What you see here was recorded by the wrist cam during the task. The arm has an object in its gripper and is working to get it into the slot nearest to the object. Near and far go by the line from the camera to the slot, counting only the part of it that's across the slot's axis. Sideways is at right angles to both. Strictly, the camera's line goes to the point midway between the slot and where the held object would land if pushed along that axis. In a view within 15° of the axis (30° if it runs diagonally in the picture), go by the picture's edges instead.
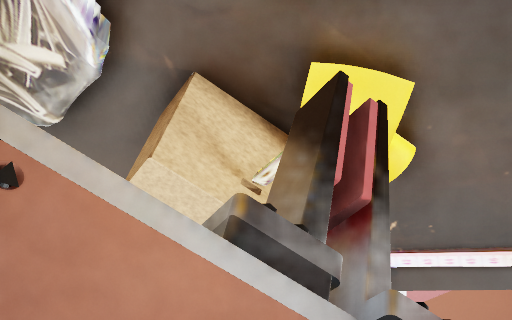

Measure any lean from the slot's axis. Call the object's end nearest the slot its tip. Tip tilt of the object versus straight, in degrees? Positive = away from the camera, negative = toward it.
+4°

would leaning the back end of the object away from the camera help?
yes

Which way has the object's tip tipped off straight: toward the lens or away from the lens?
Away from the lens, by 4°.

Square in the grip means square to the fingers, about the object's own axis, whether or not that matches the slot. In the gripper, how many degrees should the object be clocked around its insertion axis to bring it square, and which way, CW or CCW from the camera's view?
13° CW

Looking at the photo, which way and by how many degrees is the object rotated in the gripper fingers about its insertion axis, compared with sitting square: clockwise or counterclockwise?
counterclockwise, 13°

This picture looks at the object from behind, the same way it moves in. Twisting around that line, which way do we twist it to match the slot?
Clockwise.
